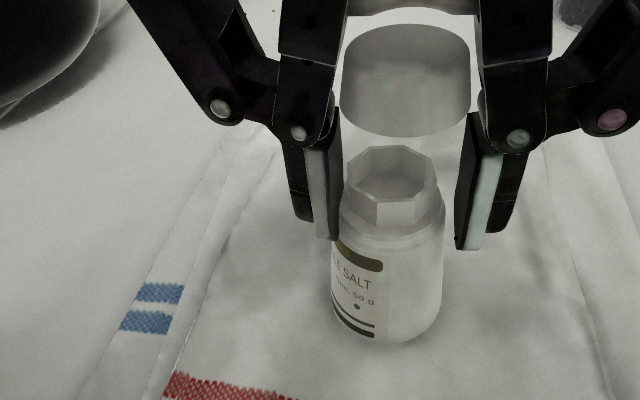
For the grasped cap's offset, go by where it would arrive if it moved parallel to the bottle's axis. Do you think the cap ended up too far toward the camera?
Yes
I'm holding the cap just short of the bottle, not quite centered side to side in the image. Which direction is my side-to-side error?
Rightward.
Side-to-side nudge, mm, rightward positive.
-2.2 mm
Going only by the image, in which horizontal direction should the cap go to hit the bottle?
Leftward
